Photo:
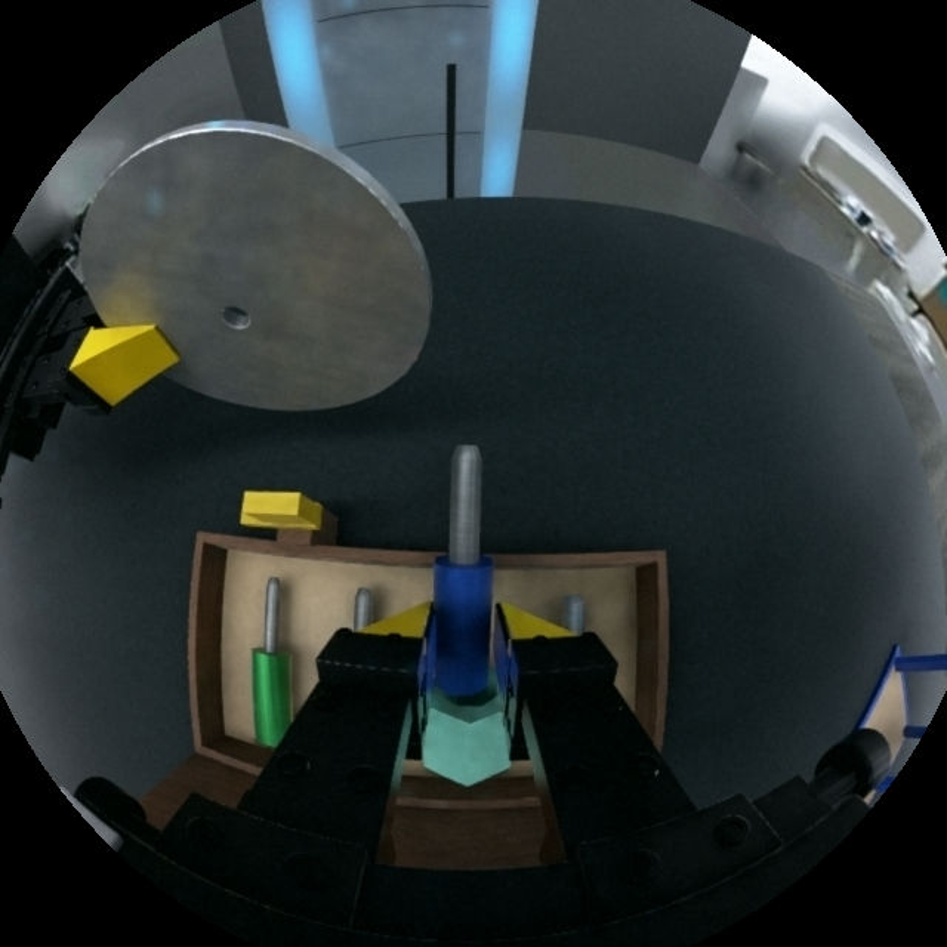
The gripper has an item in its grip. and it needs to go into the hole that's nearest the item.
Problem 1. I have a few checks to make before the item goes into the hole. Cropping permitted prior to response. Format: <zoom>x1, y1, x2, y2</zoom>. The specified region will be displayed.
<zoom>320, 420, 610, 710</zoom>
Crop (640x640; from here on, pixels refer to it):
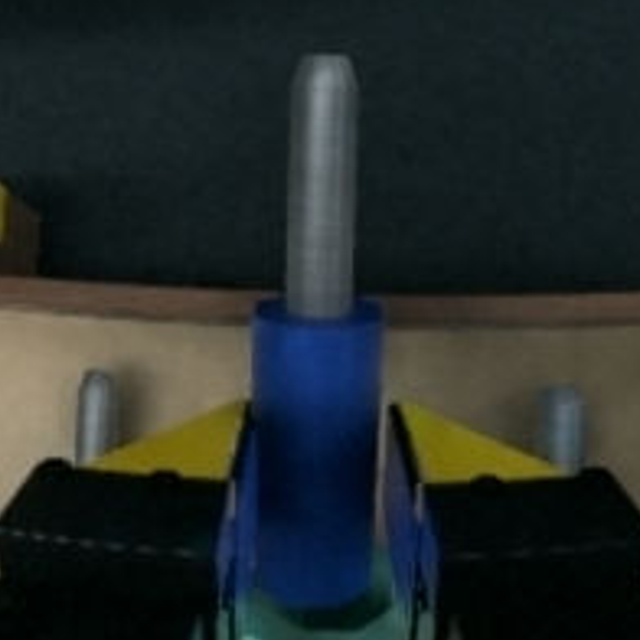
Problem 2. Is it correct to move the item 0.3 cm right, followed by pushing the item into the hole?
No. Swing the item's back end 3 degrees toward the camera, pivoting on its leading end. Then make that move, and guide it straight in.
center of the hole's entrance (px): (329, 591)
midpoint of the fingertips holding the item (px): (314, 453)
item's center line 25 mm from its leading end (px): (315, 438)
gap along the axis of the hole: 0.3 cm
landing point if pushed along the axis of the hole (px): (312, 588)
